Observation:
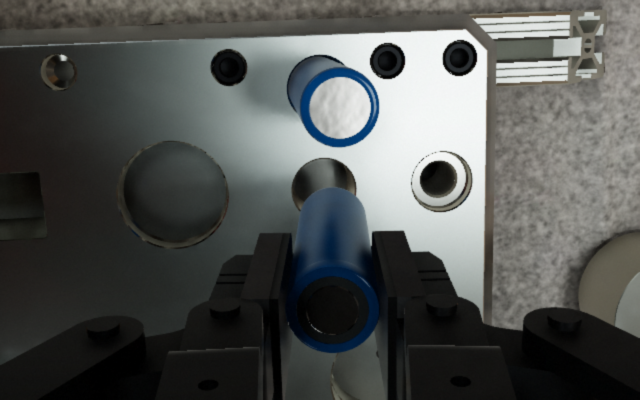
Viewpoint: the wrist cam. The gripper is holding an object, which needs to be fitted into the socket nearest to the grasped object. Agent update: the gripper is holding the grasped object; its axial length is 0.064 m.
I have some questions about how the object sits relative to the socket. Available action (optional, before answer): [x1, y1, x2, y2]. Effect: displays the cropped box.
[220, 140, 430, 350]
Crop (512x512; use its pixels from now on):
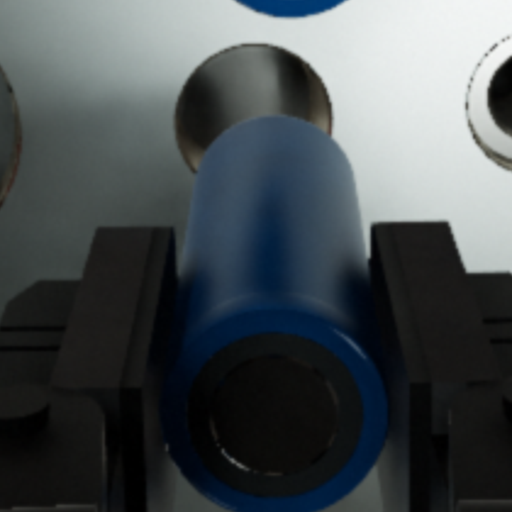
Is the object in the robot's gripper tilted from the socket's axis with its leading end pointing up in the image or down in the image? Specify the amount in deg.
up, 1°
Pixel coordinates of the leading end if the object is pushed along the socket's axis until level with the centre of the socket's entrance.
(257, 152)
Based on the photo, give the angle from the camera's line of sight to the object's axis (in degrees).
16°
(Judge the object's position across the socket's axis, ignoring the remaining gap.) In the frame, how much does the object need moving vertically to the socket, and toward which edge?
3.9 mm, toward the top edge
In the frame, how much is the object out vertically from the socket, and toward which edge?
3.9 mm, toward the bottom edge
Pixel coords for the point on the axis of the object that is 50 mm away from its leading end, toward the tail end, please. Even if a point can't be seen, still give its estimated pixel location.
(274, 353)
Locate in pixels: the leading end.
(274, 191)
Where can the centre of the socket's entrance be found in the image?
(253, 121)
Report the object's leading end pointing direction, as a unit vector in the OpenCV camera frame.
[0.02, -0.25, 0.97]
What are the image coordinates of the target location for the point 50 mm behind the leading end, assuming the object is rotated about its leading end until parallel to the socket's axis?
(339, 338)
